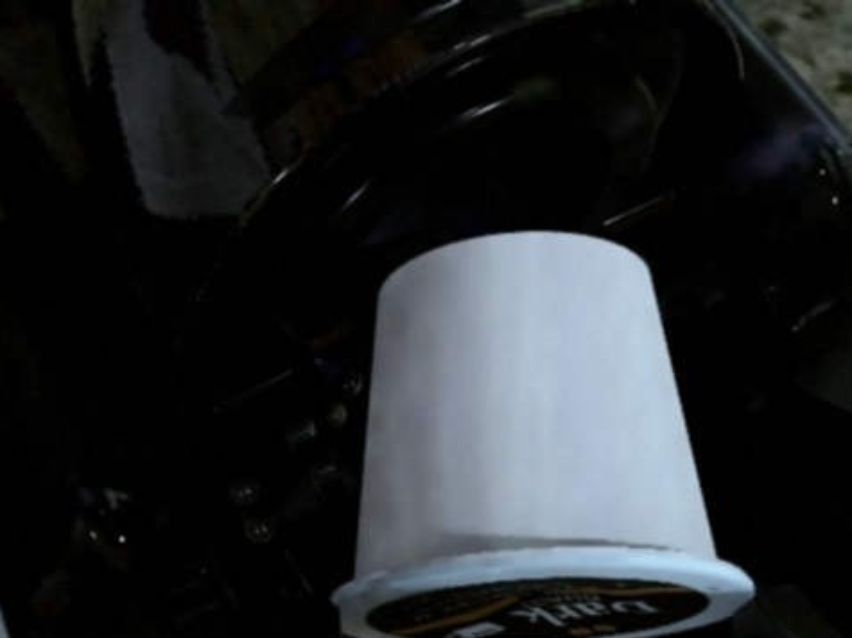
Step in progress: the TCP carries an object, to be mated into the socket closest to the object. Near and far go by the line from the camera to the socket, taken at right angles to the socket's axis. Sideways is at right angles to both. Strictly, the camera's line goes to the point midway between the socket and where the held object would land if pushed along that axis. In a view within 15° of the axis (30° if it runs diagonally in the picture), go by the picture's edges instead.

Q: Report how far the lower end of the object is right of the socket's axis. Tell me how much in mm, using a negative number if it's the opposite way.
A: -0.1

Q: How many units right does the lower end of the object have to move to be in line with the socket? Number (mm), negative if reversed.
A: 0.1

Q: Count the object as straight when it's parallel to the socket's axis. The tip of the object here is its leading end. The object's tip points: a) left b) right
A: b

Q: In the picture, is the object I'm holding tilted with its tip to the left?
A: No

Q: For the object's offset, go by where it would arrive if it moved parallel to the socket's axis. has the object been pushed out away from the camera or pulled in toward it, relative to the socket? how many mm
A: pulled in toward the camera, 16.1 mm

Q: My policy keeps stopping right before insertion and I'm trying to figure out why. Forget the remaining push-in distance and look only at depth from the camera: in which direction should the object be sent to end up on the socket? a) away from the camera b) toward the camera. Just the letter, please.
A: a

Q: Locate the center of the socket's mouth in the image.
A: (476, 238)

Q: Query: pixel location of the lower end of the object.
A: (512, 294)

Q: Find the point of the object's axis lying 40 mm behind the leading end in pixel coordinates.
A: (534, 589)

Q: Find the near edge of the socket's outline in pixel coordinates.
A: (434, 175)

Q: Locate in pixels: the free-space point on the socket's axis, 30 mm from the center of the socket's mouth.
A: (582, 398)

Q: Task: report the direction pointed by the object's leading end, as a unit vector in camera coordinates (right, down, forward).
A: [-0.02, -0.95, 0.32]

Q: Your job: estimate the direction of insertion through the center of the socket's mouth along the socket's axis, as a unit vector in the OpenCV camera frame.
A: [-0.46, -0.81, 0.36]

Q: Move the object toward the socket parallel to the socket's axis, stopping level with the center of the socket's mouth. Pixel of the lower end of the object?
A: (448, 197)

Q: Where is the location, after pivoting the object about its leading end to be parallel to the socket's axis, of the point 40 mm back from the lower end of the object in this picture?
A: (679, 546)
